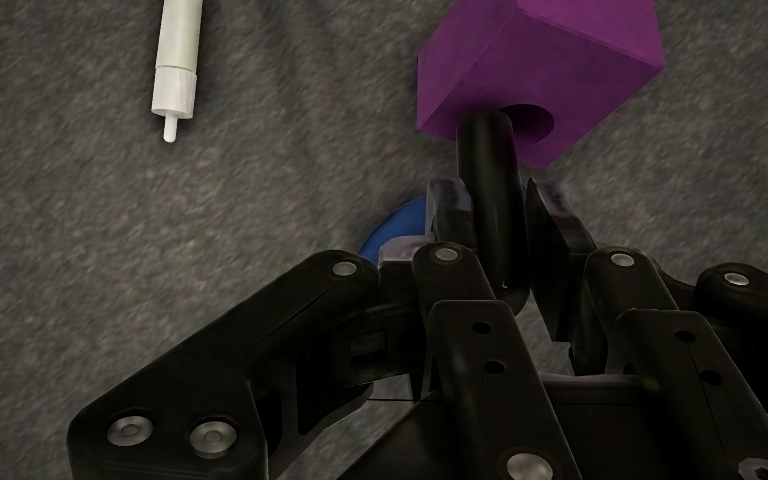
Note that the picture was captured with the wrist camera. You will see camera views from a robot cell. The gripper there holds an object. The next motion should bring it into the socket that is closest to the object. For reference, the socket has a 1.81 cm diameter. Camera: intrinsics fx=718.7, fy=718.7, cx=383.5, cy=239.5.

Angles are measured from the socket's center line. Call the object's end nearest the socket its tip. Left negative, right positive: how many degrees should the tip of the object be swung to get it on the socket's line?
3°
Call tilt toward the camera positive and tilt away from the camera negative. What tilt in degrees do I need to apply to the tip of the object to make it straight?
-2°
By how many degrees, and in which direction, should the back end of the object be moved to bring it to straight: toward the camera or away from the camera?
2°, toward the camera
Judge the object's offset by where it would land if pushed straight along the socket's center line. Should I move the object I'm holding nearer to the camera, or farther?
I should move it farther.
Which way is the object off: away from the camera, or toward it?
toward
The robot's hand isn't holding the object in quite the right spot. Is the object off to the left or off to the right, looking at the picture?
It's off to the left.
